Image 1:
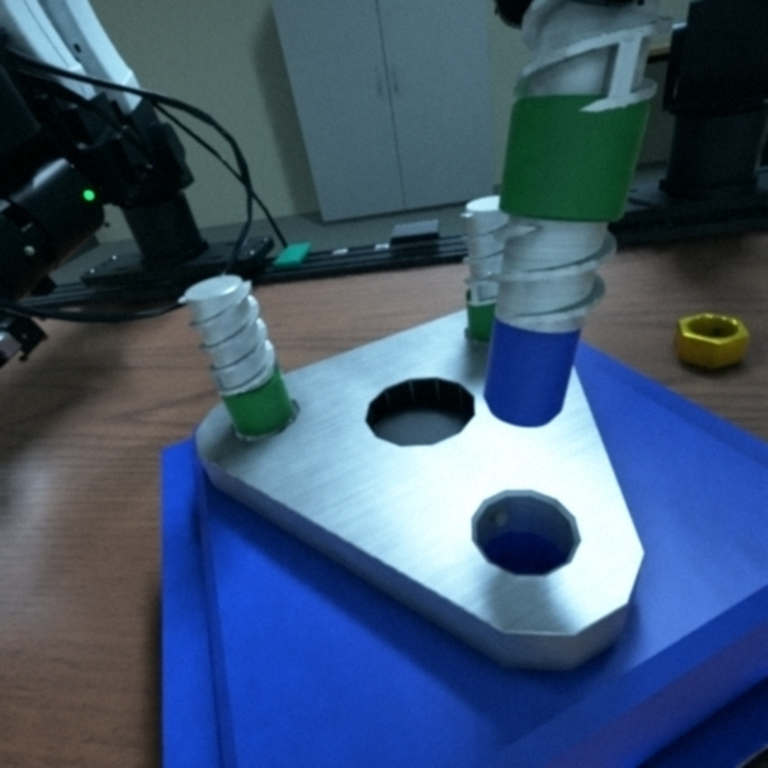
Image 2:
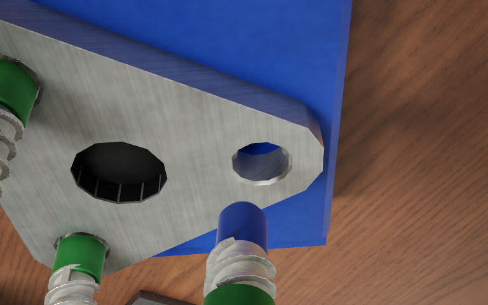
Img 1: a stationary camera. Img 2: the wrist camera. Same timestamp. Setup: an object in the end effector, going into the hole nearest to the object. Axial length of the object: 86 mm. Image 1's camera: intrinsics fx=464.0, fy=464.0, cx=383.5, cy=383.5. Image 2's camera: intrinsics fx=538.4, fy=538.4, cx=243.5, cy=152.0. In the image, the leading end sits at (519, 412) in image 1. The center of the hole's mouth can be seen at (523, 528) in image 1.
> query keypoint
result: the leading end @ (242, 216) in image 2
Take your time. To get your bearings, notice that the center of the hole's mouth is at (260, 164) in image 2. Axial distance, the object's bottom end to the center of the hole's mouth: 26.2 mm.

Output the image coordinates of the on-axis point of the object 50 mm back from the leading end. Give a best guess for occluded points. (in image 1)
(572, 138)
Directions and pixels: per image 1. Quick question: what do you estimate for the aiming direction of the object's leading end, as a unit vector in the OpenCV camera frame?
[-0.04, 0.89, 0.45]
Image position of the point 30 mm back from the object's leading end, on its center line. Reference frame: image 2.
(239, 284)
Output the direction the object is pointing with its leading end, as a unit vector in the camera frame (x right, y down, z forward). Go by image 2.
[0.02, -0.54, 0.84]
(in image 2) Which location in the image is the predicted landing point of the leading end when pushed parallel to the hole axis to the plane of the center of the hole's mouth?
(239, 157)
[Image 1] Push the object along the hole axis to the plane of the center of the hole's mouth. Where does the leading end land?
(520, 498)
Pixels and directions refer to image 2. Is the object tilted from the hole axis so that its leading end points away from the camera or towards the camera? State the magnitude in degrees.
Away, 14 deg
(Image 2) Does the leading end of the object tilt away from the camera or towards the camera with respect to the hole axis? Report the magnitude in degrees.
Away, 14 deg
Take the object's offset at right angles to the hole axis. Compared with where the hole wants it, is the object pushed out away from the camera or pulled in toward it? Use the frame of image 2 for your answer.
Pulled in
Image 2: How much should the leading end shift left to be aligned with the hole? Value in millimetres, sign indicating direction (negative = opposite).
-7
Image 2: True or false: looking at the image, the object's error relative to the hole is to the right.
False
